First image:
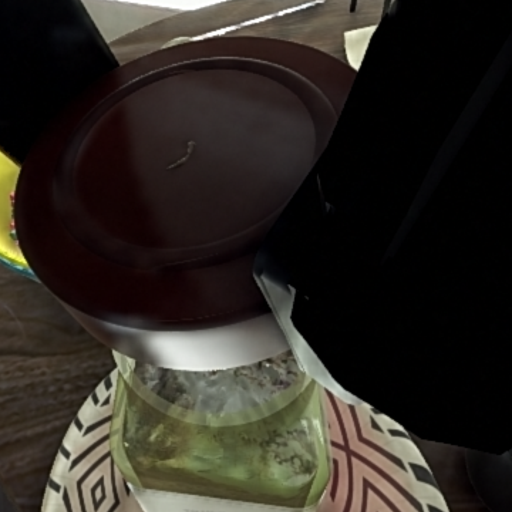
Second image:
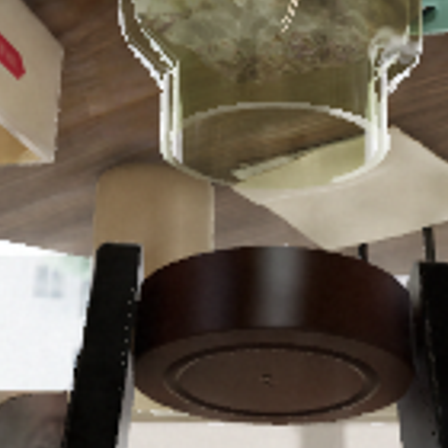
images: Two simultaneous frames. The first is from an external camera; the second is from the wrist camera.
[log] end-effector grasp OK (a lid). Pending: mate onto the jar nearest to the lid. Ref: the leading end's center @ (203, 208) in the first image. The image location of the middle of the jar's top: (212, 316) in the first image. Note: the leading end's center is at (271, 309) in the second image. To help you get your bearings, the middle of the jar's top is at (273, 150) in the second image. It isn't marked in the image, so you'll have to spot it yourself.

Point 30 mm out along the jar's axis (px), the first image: (201, 194)
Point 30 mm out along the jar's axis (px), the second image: (272, 324)
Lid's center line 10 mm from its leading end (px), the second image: (270, 368)
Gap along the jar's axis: 28 mm
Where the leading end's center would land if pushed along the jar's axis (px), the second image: (272, 150)
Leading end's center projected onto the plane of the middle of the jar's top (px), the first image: (213, 317)
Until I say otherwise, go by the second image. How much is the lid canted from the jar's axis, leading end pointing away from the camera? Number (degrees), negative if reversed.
10
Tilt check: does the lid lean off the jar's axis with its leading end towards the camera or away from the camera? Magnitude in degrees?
10° away
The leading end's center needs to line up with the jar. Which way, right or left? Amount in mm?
0 mm
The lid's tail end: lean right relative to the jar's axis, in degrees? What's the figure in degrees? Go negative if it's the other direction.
-1
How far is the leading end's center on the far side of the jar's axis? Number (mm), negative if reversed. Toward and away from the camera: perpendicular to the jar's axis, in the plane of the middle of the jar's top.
0
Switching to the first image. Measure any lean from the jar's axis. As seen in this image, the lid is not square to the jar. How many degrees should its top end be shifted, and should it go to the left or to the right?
6 degrees, to the right
